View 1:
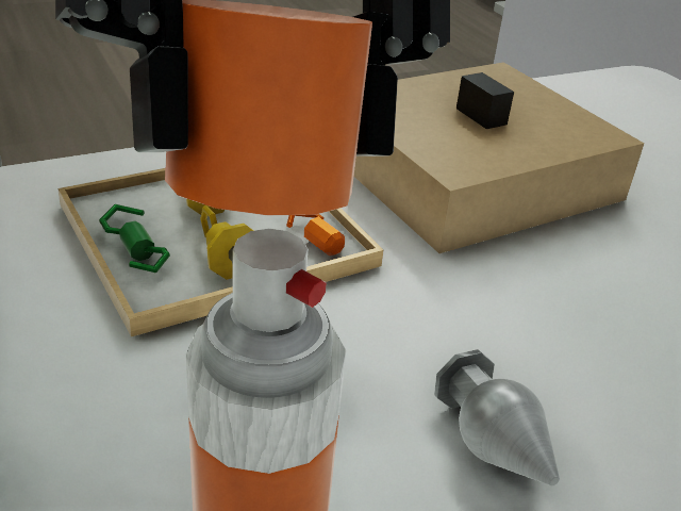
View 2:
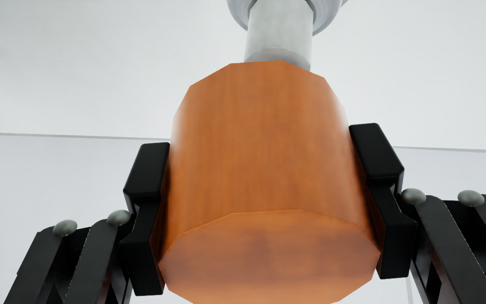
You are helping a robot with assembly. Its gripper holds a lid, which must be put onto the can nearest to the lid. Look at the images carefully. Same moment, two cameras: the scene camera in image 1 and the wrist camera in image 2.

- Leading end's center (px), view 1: [260, 188]
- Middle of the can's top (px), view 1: [270, 248]
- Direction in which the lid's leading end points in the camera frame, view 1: [-0.11, 0.94, 0.32]
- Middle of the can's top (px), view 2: [276, 70]
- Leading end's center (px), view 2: [258, 128]
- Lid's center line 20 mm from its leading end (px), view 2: [263, 191]
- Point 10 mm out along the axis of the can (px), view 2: [274, 101]
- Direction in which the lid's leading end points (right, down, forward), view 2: [-0.03, -0.75, 0.67]
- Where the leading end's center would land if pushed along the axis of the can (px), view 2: [264, 71]
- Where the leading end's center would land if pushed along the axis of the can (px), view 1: [258, 252]
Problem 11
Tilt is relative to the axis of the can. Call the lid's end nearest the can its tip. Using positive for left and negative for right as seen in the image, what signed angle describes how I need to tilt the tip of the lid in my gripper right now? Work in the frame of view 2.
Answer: -7°
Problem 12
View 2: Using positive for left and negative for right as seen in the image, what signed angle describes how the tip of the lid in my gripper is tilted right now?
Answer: 7°
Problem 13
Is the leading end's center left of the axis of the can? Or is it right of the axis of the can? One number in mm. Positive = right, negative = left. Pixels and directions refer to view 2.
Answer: -3
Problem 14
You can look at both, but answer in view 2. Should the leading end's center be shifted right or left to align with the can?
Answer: Right
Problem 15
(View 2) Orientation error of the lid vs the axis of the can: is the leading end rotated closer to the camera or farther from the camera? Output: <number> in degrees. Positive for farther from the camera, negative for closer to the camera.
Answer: 14
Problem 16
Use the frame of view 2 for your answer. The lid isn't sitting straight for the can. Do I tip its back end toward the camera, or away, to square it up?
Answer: Away
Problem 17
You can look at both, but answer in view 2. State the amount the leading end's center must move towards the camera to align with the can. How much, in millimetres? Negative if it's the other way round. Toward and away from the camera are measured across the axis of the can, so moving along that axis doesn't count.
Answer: 1
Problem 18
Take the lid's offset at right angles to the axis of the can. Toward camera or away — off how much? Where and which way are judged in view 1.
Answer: 2 mm toward the camera.
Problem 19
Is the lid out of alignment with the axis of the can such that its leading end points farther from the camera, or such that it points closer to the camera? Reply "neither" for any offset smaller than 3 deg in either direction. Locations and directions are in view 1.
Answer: Closer
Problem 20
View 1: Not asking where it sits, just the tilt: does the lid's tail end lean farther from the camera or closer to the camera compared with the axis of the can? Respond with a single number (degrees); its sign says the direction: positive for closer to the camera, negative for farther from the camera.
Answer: -16
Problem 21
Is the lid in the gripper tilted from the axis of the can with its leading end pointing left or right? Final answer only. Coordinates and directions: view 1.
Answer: Left
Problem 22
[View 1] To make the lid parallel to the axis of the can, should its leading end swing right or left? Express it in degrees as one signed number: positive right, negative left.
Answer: 3
